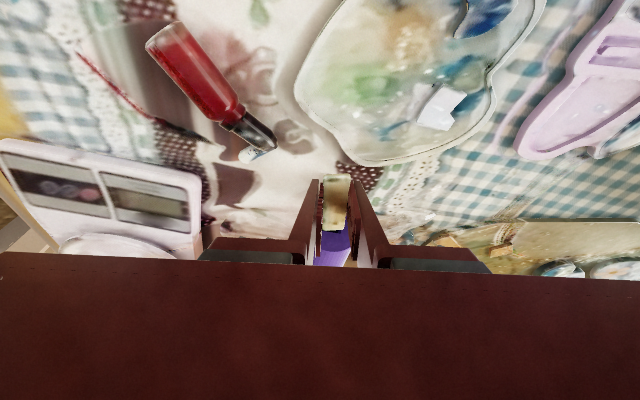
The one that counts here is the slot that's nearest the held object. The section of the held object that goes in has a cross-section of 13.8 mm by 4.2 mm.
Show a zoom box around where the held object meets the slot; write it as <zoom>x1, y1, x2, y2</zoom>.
<zoom>270, 140, 410, 280</zoom>
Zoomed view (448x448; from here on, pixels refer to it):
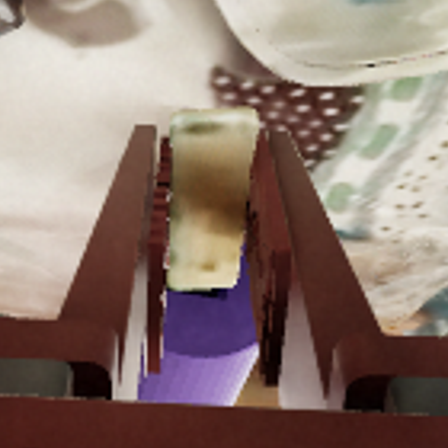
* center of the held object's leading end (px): x=200, y=284
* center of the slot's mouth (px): x=190, y=282
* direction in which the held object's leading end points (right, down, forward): [-0.02, 0.82, 0.57]
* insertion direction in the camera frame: [-0.20, 0.70, 0.68]
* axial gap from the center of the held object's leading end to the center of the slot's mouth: 9.9 mm
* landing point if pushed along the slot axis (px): x=188, y=315

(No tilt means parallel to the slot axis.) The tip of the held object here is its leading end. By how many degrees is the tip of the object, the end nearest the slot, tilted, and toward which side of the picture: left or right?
13° to the right

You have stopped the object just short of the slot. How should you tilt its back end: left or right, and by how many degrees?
Right, 13°

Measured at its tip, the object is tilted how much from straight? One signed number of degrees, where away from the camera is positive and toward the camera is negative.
-6°

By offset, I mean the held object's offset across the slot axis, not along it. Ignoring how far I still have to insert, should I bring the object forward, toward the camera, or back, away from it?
I should bring it back.

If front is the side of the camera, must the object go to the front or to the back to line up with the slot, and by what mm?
To the back, 8.4 mm.
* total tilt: 14 degrees
